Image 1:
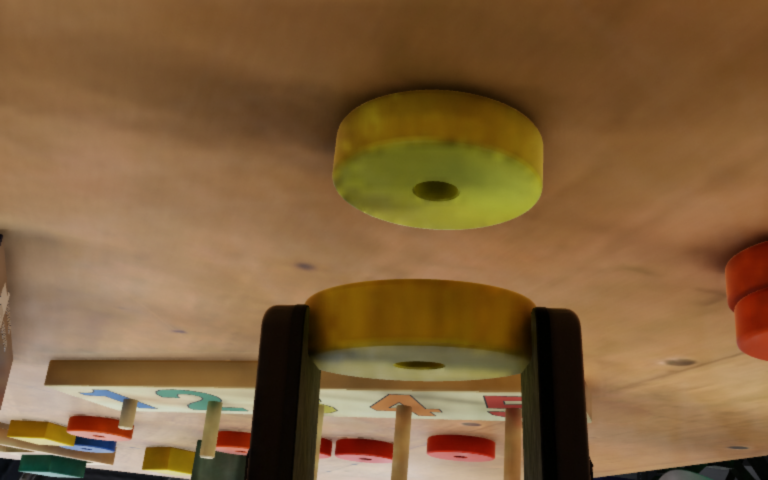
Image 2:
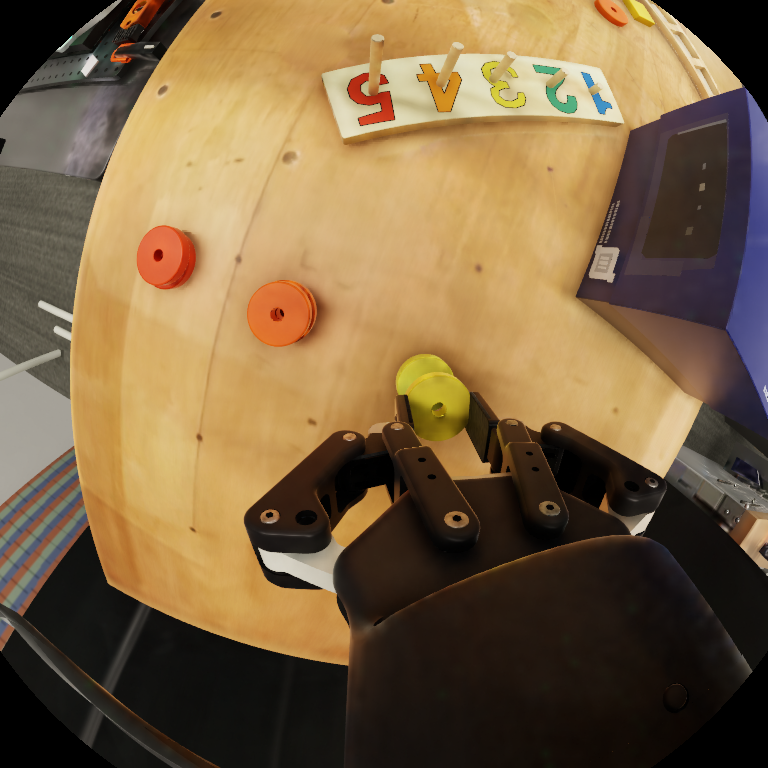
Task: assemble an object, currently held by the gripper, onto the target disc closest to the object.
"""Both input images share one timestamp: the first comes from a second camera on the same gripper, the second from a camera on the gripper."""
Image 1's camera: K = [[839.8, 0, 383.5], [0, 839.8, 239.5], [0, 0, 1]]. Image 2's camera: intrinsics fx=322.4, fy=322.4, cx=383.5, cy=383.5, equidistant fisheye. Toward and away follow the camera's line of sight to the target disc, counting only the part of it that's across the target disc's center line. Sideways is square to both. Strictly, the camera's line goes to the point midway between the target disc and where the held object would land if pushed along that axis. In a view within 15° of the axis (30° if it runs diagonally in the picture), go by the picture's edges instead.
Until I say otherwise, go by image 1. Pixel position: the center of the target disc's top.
(435, 191)
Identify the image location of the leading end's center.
(420, 306)
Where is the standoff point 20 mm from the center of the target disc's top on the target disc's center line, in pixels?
(428, 303)
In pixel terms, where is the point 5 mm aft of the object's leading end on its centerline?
(419, 338)
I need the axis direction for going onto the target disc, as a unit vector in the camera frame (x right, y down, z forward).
[0.08, -0.93, 0.37]
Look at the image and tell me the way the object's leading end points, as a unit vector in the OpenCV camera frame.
[0.03, -0.95, 0.30]
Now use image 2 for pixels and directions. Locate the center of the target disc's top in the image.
(426, 385)
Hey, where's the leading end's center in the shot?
(436, 404)
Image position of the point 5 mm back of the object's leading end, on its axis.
(437, 407)
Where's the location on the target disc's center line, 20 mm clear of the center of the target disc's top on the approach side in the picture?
(433, 397)
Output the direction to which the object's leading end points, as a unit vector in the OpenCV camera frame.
[-0.01, -0.24, 0.97]
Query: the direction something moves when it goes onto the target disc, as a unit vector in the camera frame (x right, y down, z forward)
[-0.06, -0.31, 0.95]
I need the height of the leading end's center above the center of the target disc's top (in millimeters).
22 mm
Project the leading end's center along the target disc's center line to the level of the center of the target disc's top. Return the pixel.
(428, 391)
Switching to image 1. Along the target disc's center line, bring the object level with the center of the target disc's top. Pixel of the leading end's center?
(428, 182)
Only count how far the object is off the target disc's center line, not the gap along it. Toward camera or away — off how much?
3 mm toward the camera.
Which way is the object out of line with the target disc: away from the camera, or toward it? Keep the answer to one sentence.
It is out of line toward the camera.
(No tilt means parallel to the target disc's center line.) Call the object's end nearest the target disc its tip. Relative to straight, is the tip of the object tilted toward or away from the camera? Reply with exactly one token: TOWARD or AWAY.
TOWARD
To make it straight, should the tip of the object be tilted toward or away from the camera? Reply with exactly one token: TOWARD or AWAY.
AWAY
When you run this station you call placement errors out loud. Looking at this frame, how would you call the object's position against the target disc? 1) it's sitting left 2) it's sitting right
1
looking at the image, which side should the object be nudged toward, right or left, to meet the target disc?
right
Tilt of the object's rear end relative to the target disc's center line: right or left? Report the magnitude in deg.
Right, 3.1°
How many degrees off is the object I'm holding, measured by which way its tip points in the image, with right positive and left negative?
-3.1°
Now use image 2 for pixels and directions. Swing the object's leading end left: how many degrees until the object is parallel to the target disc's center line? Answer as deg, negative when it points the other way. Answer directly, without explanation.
0.4
